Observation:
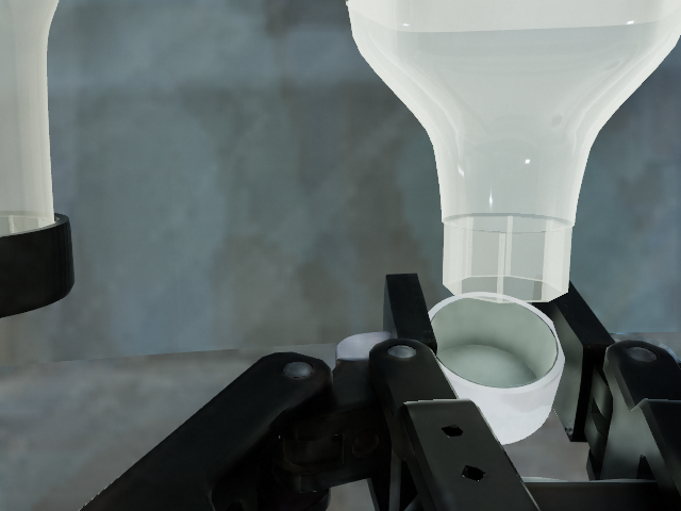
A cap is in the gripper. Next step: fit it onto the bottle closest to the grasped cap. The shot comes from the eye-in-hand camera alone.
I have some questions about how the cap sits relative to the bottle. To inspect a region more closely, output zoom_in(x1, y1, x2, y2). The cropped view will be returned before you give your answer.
zoom_in(350, 200, 620, 470)
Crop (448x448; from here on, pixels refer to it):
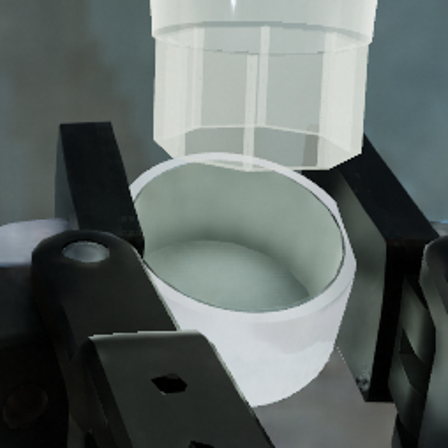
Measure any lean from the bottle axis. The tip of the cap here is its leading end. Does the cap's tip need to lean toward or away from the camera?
It needs to lean away from the camera.
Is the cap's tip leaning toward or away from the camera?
It's leaning toward the camera.
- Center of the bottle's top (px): [254, 146]
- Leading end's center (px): [235, 230]
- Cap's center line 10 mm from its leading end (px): [224, 285]
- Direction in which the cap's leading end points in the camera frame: [0.01, -0.79, -0.62]
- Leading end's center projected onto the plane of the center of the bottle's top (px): [239, 144]
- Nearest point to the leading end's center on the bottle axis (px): [250, 233]
